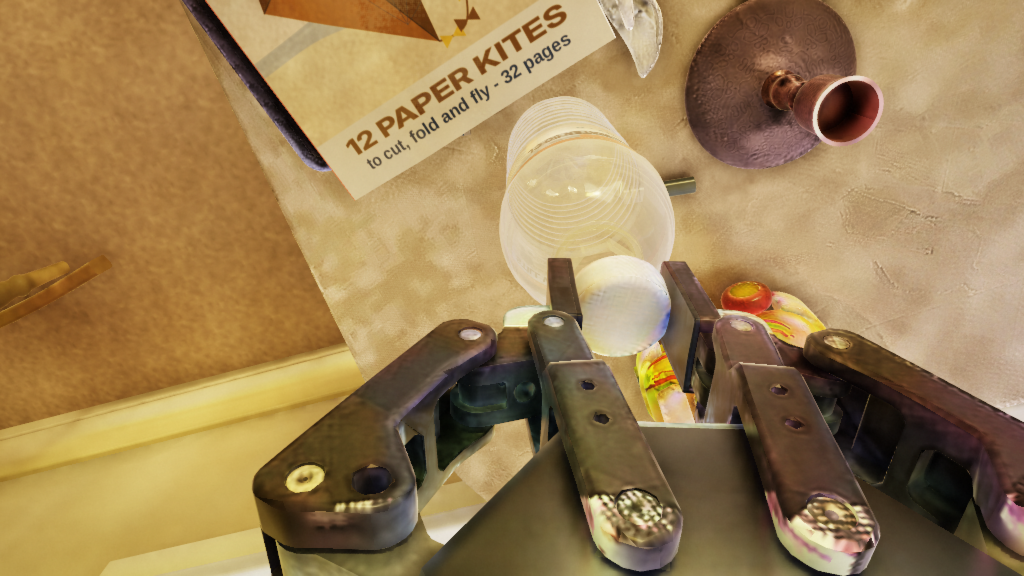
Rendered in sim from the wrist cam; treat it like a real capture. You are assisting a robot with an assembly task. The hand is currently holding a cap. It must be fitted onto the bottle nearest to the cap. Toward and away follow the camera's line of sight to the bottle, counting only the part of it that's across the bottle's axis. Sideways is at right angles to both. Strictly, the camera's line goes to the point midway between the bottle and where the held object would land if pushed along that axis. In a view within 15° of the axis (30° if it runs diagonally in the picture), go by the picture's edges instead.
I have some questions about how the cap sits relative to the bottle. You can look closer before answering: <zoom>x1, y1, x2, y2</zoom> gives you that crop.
<zoom>540, 210, 730, 400</zoom>
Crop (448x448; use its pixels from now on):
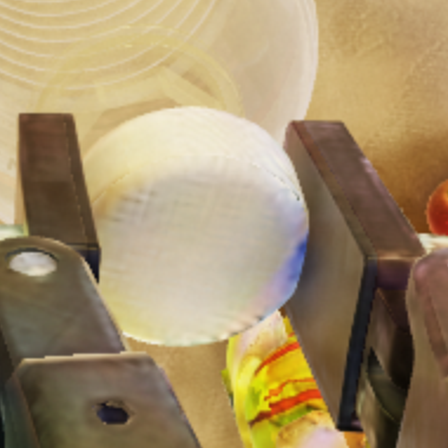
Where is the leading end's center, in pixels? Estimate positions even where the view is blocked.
(179, 207)
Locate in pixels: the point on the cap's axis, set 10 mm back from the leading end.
(190, 255)
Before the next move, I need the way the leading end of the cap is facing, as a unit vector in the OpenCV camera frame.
[0.01, -0.56, 0.83]
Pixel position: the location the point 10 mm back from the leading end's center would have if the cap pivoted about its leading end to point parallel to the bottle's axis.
(192, 245)
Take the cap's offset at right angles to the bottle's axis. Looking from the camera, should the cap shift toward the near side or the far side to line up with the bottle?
Near side
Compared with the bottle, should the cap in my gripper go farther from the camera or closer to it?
It should go closer to the camera.
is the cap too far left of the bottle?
no
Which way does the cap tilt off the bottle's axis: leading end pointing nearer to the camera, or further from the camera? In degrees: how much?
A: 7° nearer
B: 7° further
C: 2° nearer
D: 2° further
A
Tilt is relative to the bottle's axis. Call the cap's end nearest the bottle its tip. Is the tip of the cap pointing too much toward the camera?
Yes
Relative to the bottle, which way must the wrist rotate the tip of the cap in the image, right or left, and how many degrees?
Left, 3 degrees
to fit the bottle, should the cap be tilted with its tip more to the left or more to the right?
left
